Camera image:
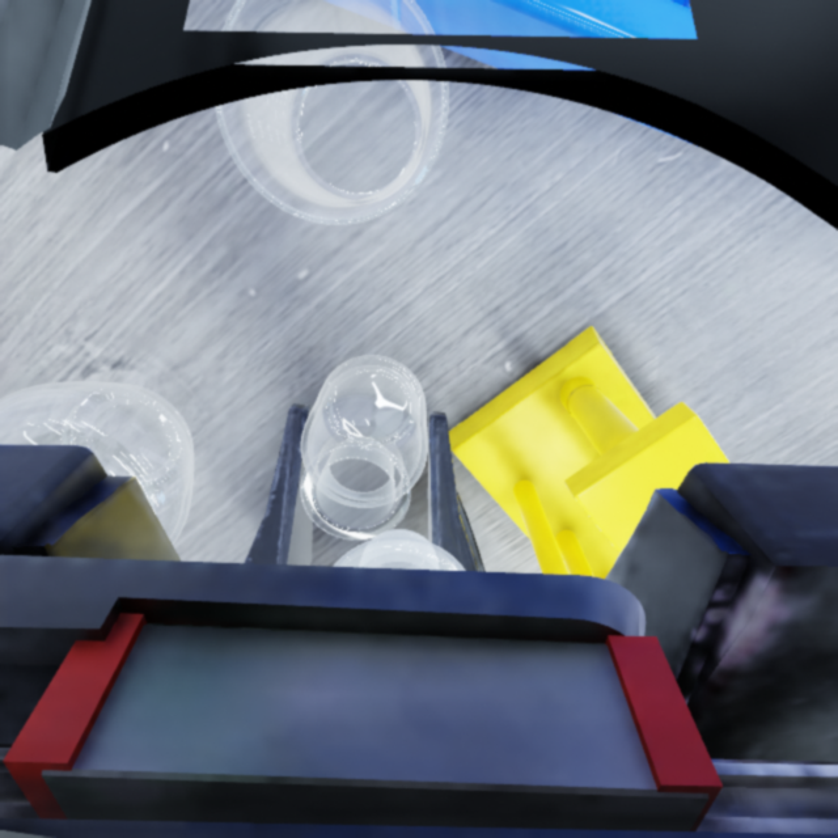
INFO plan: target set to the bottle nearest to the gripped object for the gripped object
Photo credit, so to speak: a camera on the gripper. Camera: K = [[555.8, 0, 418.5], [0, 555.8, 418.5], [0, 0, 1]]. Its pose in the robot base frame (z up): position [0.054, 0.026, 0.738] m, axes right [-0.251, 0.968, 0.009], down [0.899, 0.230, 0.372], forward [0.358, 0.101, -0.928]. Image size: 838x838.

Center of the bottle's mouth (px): [355, 495]
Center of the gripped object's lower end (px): [399, 562]
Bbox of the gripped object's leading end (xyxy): [361, 528, 437, 595]
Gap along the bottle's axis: 15.7 mm
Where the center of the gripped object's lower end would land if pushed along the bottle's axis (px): [400, 531]

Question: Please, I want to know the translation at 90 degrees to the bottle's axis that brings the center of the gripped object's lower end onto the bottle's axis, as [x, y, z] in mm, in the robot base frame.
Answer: [-9.1, -16.2, 0.0]

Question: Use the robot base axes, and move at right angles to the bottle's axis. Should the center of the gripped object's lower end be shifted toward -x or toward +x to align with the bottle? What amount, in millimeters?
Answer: 9.1 mm -x

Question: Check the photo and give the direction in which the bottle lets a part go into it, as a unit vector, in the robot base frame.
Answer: [0.00, 0.00, -1.00]

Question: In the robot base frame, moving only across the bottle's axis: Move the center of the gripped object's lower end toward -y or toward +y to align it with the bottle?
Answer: -y

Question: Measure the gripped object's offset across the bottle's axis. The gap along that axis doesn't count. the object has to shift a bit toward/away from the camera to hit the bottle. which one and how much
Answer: toward, 11.1 mm
